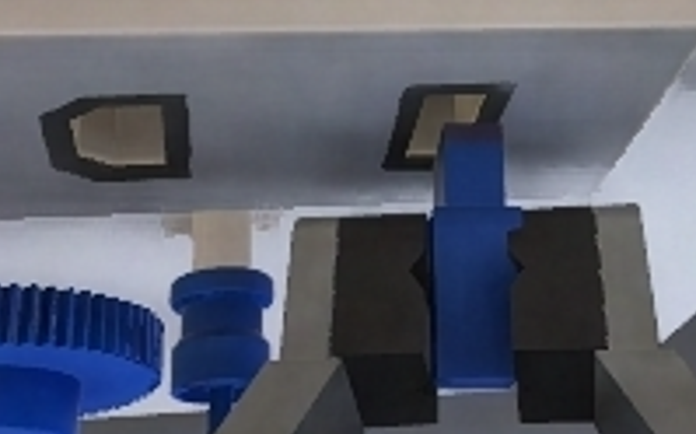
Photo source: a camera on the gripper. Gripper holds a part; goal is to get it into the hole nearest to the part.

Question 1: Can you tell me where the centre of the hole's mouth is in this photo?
(444, 130)
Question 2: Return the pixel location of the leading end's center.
(465, 147)
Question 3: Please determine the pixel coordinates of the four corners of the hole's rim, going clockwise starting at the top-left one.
(424, 95), (491, 93), (461, 161), (402, 163)
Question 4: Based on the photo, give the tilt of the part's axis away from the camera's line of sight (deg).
73 degrees
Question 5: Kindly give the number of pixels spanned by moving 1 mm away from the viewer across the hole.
3.4
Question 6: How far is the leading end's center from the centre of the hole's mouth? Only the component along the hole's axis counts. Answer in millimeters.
1.6 mm
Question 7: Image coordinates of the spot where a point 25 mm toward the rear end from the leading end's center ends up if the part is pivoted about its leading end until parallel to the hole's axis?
(491, 369)
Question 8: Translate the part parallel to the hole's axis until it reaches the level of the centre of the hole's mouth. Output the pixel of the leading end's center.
(463, 135)
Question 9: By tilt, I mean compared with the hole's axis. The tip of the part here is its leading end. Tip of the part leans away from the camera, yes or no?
No
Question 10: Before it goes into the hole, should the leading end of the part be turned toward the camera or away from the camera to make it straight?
away
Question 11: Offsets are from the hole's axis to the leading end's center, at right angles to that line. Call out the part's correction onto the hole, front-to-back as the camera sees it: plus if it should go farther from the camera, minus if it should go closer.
-2.3 mm
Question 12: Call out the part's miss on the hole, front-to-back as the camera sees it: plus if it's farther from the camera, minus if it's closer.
+2.3 mm
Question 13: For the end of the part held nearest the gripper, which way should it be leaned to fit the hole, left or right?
right
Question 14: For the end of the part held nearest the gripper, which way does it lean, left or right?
left
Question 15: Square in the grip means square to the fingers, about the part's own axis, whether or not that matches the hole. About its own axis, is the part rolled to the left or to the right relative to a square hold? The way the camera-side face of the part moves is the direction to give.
right
